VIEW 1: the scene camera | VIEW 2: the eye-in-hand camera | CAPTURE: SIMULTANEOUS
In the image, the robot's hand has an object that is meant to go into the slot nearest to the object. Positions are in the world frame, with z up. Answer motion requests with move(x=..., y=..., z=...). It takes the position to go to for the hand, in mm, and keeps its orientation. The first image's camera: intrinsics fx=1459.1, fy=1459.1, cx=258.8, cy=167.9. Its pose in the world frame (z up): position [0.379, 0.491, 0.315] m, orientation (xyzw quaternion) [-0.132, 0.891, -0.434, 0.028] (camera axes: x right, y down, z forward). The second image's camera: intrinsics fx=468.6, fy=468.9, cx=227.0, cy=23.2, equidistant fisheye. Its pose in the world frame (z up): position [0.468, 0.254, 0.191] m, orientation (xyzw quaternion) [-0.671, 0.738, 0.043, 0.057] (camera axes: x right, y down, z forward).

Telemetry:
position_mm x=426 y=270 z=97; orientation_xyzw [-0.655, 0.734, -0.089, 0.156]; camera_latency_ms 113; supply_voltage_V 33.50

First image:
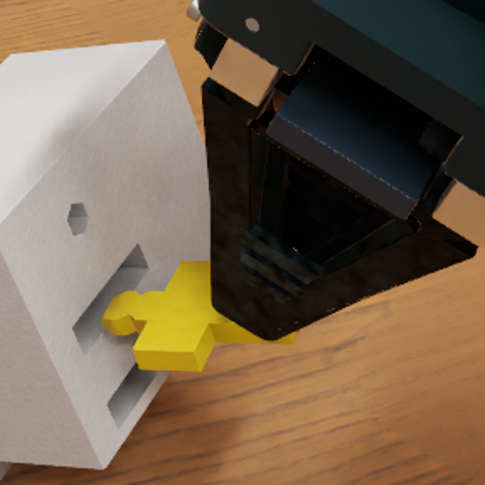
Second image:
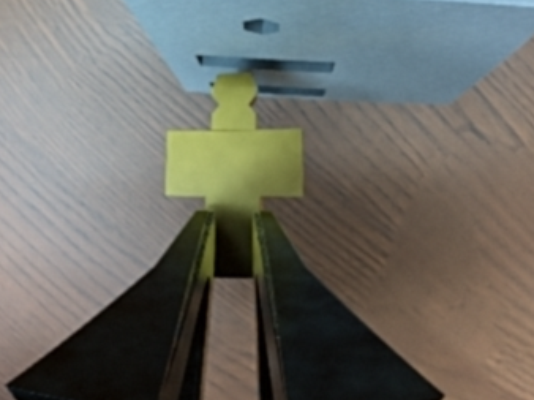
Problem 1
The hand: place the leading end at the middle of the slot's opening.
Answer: move(x=428, y=263, z=95)
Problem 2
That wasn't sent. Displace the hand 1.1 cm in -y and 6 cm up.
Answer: move(x=426, y=259, z=157)
